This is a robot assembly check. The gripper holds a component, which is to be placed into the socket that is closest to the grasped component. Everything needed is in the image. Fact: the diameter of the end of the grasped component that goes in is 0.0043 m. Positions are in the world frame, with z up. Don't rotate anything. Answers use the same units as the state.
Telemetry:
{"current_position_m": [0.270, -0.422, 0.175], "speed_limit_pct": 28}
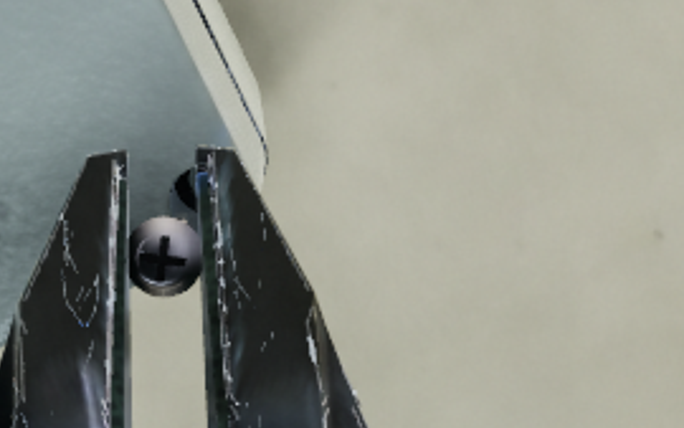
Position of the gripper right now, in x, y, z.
[0.270, -0.422, 0.175]
